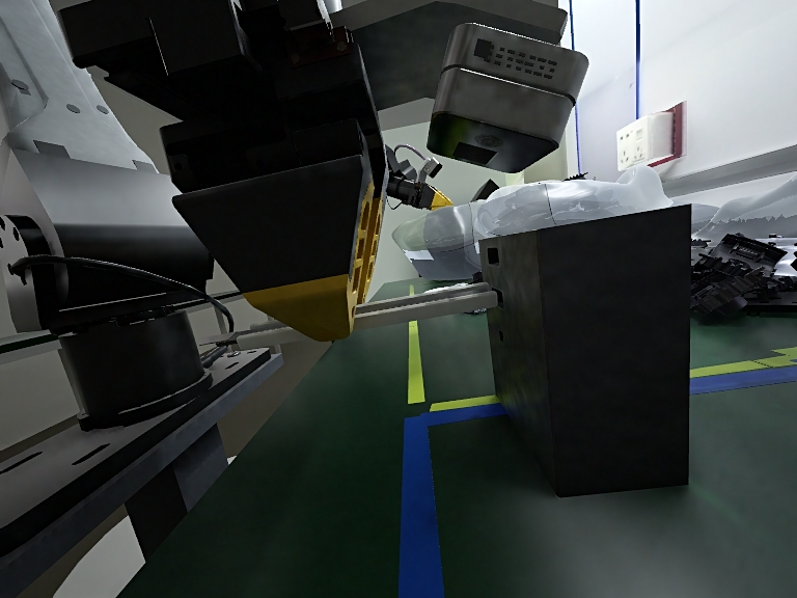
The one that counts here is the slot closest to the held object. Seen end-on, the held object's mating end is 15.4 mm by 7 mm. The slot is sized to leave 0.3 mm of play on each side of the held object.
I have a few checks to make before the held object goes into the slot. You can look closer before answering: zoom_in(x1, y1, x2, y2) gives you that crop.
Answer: zoom_in(360, 220, 540, 400)
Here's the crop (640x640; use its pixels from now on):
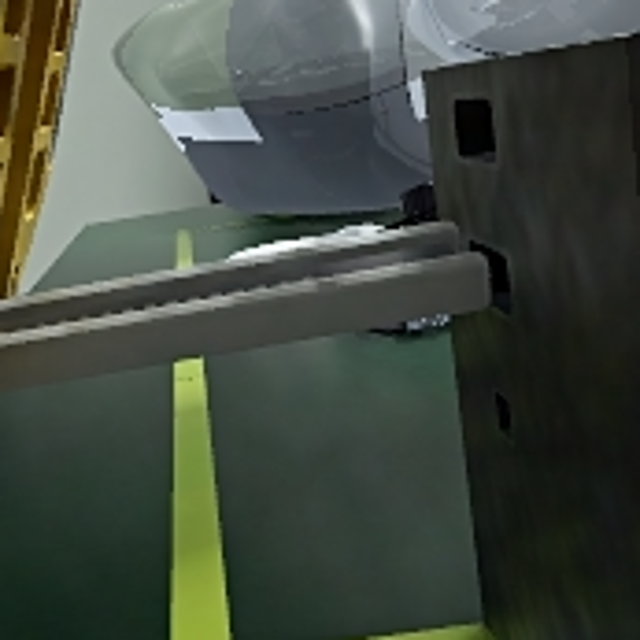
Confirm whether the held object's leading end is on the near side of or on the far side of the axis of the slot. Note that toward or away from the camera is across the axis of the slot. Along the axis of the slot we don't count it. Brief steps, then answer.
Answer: Leading end at (473, 261), slot at (488, 276)
Gap along the axis ≈ 2.8 mm
Pushed straight in, it lands at (496, 257)
Its miss has a component of 10.5 px to the near side
Scale that way ≈ 2.34 px/mm
Offset = 10.5 / 2.34 = 4.5 mm
Answer: Near side
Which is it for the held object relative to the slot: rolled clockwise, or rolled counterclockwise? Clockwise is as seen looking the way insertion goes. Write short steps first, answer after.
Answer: Across its leading end, its midline runs from (471, 234) to (475, 286)
Matched to the slot, that would run from (470, 233) to (477, 288)
So it's rolled about 12° clockwise
Answer: Clockwise
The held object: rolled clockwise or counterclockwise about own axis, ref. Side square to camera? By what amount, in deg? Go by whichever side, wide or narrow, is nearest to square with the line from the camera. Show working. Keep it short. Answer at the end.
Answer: Across its leading end, its midline runs from (471, 234) to (475, 286)
Square to the camera, that would run from (468, 233) to (479, 289)
So it's rolled about 24° clockwise
Answer: 24° clockwise
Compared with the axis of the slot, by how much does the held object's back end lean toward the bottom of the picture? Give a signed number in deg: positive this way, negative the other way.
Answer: 1
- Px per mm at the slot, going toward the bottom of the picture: 7.9
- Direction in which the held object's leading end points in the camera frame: [0.98, -0.18, -0.08]
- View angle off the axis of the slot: 74°
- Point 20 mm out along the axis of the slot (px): (332, 299)
